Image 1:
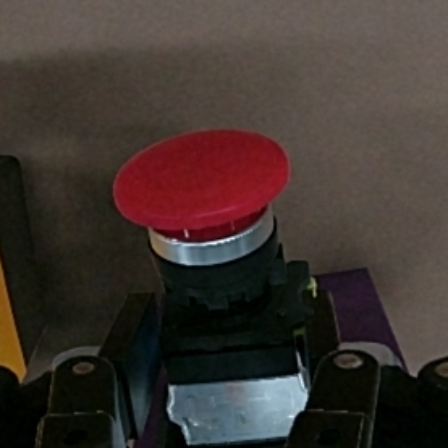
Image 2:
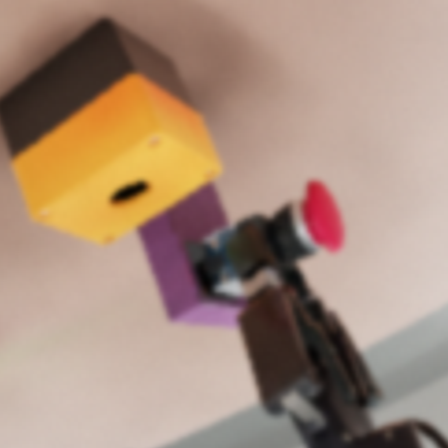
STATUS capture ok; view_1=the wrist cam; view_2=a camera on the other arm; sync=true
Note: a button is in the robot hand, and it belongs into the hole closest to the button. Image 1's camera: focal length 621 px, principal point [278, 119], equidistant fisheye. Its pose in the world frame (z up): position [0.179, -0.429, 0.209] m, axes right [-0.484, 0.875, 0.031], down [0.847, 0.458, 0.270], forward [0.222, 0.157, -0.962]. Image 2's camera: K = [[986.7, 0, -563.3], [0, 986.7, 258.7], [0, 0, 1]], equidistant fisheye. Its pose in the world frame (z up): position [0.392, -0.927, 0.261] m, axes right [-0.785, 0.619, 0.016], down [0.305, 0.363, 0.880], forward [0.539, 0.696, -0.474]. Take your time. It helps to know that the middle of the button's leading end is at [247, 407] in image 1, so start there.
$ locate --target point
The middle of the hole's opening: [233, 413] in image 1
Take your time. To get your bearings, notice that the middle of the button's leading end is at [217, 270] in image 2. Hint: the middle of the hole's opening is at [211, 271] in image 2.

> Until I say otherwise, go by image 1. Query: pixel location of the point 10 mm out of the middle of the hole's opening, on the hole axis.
[227, 388]
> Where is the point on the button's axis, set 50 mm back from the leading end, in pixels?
[219, 267]
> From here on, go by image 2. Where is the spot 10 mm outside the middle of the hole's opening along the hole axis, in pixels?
[224, 262]
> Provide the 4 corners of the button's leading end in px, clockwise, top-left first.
[197, 242], [223, 249], [236, 297], [210, 292]
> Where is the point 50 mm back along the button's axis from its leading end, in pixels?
[288, 235]
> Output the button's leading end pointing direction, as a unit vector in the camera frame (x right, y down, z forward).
[-0.28, 0.37, 0.89]
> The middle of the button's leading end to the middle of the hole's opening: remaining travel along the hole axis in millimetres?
1.7 mm
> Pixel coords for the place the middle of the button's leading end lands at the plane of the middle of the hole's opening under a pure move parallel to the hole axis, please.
[215, 271]
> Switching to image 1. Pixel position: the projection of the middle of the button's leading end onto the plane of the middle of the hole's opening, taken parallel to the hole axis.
[248, 412]
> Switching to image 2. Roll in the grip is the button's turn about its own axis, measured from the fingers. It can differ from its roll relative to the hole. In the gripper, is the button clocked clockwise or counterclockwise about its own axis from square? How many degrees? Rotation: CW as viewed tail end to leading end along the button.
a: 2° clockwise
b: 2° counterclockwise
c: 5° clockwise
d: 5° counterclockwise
b
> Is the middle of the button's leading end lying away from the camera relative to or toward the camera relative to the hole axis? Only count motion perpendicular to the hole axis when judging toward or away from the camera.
Away
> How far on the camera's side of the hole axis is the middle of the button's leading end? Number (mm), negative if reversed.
-4.2
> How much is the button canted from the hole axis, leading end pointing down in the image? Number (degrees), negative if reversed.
-6
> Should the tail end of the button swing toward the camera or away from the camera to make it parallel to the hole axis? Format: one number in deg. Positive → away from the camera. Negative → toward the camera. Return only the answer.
+2
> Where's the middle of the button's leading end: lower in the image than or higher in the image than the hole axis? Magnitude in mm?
Lower, 1.5 mm
